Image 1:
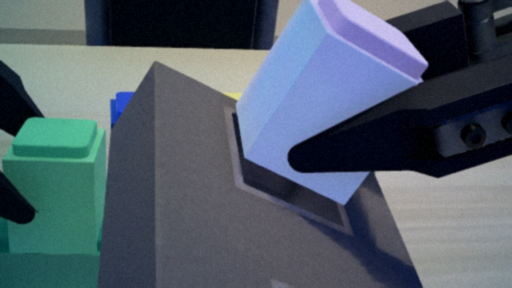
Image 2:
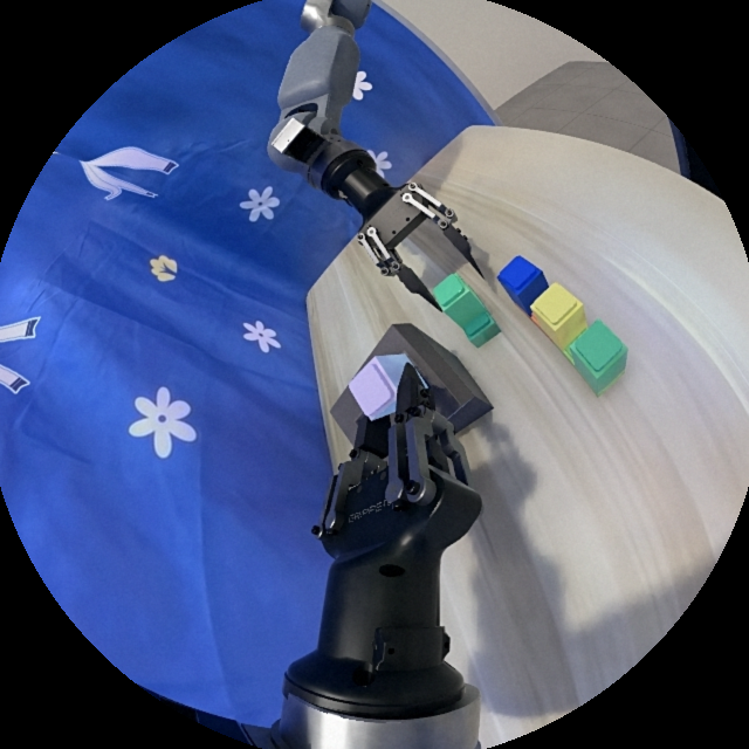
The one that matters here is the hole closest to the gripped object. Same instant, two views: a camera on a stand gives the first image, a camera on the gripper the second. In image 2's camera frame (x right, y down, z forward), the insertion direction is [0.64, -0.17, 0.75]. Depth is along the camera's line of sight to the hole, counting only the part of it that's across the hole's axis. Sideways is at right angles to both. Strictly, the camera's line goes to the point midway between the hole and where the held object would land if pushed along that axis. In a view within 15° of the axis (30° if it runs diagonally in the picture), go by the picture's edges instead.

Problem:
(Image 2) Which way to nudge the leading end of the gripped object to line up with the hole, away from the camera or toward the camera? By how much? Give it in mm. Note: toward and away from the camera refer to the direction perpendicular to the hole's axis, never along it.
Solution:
Away, 0.9 mm

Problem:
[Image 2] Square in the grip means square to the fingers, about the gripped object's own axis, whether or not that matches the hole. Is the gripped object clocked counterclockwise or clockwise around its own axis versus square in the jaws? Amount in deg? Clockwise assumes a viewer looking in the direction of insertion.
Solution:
Clockwise, 1.1 deg

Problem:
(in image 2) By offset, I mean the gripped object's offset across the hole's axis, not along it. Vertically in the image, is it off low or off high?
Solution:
High

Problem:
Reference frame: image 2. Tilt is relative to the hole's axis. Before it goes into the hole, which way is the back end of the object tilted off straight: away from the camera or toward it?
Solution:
The back end is tilted 4.2° toward the camera.

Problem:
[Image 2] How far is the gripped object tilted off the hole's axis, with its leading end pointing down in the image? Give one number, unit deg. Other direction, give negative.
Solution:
3.1

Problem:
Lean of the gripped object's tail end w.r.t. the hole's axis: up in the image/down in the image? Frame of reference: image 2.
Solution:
Up

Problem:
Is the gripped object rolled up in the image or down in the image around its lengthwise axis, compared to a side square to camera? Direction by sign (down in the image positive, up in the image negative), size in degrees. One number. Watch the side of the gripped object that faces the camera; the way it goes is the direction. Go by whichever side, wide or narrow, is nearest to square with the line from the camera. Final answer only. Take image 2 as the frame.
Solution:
-23.5

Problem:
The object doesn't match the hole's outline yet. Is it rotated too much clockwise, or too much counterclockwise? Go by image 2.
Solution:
It's rotated too much clockwise.
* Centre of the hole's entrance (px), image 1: (286, 167)
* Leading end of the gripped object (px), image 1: (287, 152)
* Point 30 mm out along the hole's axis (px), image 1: (350, 88)
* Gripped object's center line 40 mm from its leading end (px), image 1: (369, 34)
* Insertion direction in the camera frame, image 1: [-0.55, 0.71, 0.44]
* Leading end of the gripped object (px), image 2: (402, 382)
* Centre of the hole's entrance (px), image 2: (405, 384)
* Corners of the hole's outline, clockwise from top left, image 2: (404, 354), (431, 387), (406, 412), (382, 381)
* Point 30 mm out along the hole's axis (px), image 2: (382, 393)
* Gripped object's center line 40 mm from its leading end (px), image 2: (371, 390)
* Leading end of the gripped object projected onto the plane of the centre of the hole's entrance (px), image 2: (405, 381)
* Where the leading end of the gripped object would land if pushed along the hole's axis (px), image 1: (280, 161)

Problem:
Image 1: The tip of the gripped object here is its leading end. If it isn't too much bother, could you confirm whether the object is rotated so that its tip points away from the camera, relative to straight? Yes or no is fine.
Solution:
No

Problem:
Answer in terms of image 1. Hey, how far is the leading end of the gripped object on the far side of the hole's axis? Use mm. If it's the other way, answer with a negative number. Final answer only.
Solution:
0.6

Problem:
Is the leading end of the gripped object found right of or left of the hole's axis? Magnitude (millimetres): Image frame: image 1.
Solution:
Left, 2.4 mm
